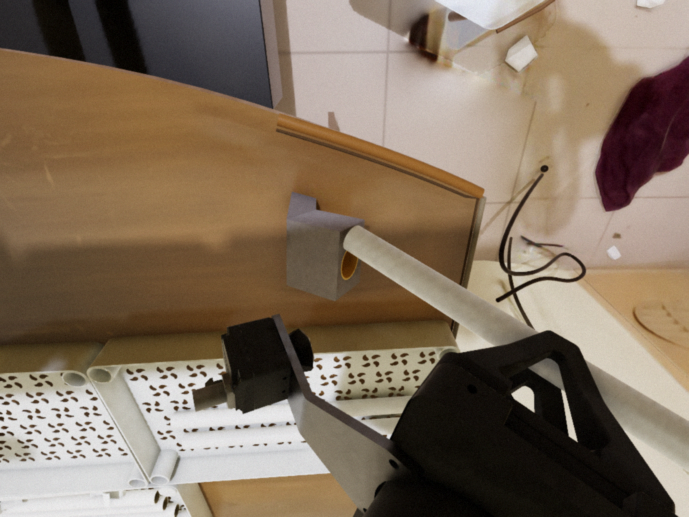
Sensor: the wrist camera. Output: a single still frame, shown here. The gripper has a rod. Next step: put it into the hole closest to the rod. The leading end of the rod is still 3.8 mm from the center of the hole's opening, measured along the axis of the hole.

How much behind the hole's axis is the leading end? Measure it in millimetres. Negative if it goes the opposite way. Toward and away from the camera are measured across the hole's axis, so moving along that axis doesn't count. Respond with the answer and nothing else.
-13.5
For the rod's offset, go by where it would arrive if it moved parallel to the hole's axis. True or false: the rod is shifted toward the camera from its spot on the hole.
True
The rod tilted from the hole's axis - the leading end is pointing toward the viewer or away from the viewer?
away
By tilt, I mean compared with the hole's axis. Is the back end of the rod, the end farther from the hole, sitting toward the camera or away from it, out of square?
Toward the camera
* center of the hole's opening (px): [349, 262]
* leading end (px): [352, 237]
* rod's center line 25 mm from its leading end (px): [384, 257]
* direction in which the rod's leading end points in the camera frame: [-0.74, -0.49, 0.45]
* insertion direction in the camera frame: [-0.87, -0.23, 0.44]
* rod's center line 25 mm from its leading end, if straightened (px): [389, 246]
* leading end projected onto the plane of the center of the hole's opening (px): [347, 236]
